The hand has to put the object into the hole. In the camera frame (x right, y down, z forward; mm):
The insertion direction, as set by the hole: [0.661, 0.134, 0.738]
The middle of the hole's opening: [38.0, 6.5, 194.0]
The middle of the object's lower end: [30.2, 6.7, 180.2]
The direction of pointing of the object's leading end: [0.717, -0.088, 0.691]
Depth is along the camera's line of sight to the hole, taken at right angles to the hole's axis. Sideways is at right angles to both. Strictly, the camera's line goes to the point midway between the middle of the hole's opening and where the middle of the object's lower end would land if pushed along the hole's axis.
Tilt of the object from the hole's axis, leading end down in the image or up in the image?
up
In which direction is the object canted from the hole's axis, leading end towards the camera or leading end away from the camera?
towards
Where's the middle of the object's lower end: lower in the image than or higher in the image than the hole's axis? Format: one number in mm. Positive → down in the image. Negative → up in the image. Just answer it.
2
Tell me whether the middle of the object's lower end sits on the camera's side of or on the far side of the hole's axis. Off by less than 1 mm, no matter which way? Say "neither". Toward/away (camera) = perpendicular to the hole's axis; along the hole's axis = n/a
camera's side
